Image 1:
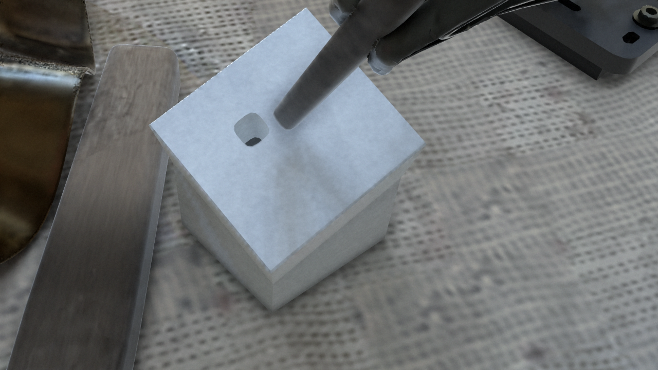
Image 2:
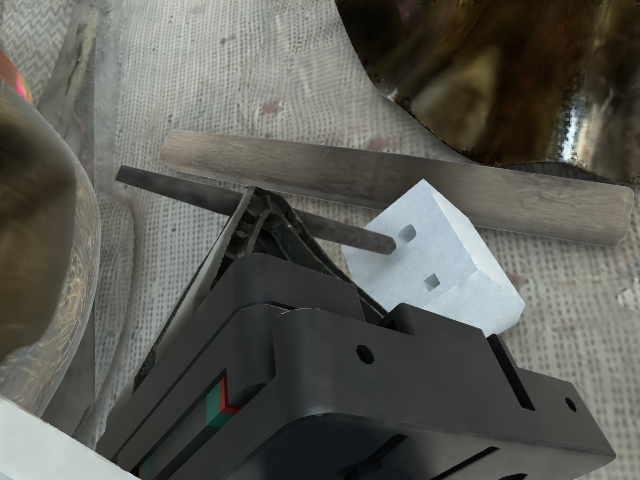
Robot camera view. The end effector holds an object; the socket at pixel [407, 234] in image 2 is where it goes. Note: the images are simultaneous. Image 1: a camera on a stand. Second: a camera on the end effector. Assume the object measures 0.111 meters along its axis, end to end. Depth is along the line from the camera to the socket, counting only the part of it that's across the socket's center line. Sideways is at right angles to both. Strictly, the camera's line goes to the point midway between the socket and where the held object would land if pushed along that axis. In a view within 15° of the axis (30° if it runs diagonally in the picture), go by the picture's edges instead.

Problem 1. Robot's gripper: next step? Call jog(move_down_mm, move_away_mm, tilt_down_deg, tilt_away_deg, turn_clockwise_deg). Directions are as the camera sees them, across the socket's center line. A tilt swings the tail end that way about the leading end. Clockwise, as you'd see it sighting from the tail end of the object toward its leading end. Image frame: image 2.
jog(-8.5, 5.3, -12, 2, 0)
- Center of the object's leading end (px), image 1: (287, 116)
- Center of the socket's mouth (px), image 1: (251, 129)
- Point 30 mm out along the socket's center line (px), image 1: (245, 93)
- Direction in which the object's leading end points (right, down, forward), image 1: [-0.27, 0.13, 0.95]
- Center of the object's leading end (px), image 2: (390, 246)
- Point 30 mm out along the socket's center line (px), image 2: (366, 205)
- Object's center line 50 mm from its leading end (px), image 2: (297, 221)
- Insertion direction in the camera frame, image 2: [0.68, 0.39, 0.63]
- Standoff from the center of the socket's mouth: 10 mm
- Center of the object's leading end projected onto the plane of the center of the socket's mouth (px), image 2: (403, 255)
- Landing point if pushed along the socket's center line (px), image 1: (287, 126)
